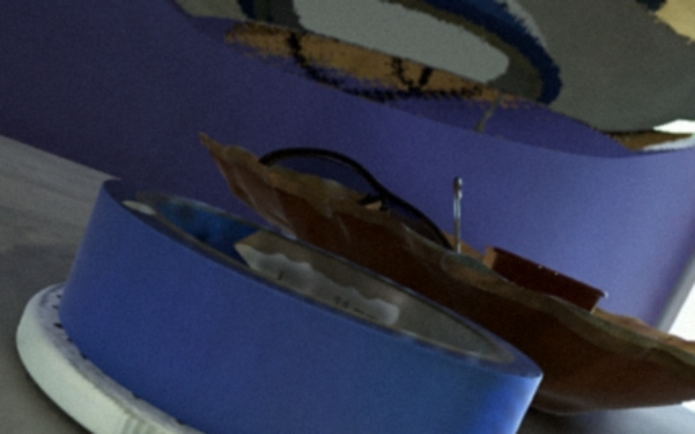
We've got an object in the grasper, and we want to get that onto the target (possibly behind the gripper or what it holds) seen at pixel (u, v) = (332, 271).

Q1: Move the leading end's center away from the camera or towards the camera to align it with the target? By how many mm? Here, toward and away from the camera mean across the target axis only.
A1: Unclear from this view: probably between 1.0 mm towards and 11.0 mm away. I'd look again from closer, or from another side.
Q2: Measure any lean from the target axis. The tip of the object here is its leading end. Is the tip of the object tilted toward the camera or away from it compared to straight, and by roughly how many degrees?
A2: Away from the camera, 4°
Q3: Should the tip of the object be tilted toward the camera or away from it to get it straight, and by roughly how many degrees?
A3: Toward the camera, 4°
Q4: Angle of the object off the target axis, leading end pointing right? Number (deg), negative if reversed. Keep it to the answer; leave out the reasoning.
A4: 7
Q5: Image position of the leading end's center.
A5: (409, 95)
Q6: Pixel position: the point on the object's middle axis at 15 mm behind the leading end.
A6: (433, 14)
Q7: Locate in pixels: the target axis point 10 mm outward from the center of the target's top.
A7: (351, 226)
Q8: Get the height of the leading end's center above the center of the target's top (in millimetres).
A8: 37.4 mm
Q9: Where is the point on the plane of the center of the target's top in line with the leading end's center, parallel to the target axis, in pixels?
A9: (332, 273)
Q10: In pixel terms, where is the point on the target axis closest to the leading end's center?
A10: (406, 98)
